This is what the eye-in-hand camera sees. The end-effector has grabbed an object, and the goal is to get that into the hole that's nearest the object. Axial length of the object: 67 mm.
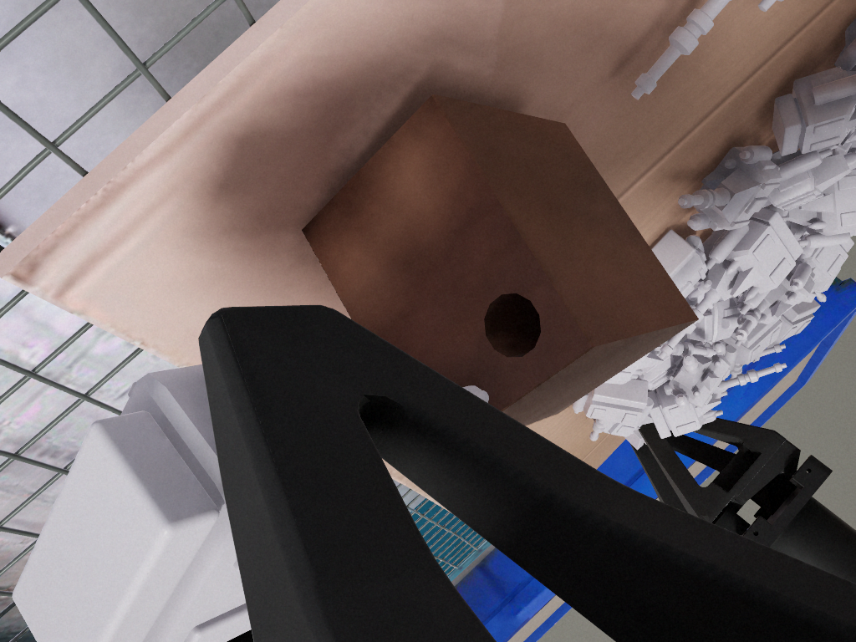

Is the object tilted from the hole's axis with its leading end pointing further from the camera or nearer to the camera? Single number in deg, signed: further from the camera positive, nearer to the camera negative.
-1.3
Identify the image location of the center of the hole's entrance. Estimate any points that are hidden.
(511, 325)
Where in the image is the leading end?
(482, 397)
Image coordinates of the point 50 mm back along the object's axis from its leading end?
(212, 478)
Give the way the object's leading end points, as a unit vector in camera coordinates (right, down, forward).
[0.59, -0.09, 0.80]
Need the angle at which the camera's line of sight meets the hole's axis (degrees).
30.2°
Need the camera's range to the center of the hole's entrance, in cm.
13.6 cm
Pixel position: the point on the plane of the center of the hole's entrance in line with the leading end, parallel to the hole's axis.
(518, 386)
